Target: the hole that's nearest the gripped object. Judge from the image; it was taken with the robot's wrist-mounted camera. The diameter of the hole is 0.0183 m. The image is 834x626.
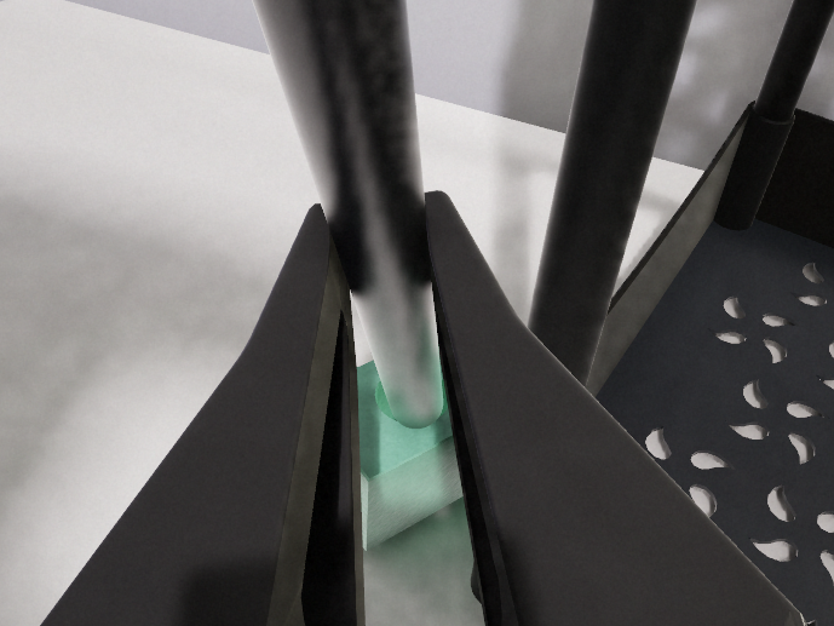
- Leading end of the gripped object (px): [416, 403]
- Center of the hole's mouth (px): [412, 395]
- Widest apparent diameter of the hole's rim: 75 px
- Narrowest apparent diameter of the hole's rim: 56 px
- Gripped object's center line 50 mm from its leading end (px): [402, 335]
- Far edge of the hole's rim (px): [415, 367]
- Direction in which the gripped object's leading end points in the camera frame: [0.04, 0.35, 0.94]
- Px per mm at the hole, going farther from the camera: 3.1
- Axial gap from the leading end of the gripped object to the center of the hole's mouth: 3.6 mm
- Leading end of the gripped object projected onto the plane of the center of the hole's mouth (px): [415, 413]
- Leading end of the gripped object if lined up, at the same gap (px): [413, 385]
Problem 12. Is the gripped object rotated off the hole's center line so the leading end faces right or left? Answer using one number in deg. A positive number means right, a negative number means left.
+4.3
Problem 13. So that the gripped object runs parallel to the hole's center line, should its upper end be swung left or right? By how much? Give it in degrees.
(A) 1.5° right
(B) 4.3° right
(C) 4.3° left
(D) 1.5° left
B
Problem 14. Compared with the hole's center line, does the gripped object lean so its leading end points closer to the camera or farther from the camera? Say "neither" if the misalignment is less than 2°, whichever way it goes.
Farther
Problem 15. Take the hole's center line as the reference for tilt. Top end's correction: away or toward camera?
away
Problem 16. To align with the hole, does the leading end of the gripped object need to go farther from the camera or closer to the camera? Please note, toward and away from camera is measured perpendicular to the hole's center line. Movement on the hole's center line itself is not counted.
Farther
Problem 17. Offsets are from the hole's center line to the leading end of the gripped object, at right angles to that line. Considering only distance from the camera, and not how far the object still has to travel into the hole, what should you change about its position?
Move it farther from the camera
